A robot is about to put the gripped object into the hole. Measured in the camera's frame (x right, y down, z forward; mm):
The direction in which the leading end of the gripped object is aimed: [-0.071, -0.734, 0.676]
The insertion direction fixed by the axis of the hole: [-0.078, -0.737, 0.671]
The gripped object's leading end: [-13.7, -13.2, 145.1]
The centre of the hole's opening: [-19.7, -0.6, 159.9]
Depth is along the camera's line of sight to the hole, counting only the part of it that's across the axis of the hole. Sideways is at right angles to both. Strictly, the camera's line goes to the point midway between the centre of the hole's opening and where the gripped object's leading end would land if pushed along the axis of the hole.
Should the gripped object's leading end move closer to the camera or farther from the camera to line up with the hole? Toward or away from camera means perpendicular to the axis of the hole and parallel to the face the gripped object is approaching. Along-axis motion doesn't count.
Farther
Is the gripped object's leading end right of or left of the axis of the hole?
Right
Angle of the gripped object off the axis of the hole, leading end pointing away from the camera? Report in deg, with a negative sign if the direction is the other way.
0
